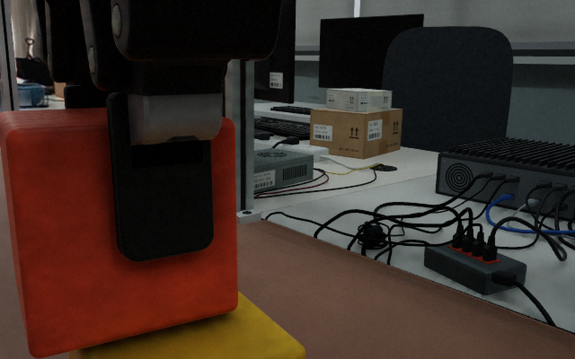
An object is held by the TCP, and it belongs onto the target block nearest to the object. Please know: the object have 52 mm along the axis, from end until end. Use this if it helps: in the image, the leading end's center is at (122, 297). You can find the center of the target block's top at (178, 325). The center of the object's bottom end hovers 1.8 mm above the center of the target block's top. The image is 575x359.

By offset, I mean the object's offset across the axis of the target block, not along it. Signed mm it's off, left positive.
14.6 mm
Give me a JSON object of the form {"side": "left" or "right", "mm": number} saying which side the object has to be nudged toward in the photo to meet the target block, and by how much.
{"side": "right", "mm": 14.6}
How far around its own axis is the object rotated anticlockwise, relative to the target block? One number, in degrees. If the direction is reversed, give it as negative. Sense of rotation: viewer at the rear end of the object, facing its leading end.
-1
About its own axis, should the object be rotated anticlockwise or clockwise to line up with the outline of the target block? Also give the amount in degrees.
1 deg anticlockwise
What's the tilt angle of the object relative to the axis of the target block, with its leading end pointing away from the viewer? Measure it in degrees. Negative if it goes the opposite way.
0
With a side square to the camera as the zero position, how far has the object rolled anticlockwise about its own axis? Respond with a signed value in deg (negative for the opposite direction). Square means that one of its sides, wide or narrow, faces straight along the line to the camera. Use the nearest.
+11
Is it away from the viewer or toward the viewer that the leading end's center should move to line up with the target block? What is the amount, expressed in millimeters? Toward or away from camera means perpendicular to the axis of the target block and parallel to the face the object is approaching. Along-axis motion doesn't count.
16.6 mm toward
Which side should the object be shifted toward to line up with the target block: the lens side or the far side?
the lens side
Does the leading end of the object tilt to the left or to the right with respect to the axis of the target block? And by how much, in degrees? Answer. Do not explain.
1 deg right
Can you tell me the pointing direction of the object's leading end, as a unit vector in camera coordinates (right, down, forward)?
[0.00, 0.98, 0.21]
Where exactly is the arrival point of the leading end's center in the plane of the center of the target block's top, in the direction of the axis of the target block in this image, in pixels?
(122, 303)
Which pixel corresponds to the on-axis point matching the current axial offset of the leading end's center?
(178, 318)
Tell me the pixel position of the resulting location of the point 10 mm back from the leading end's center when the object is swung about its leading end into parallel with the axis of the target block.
(120, 264)
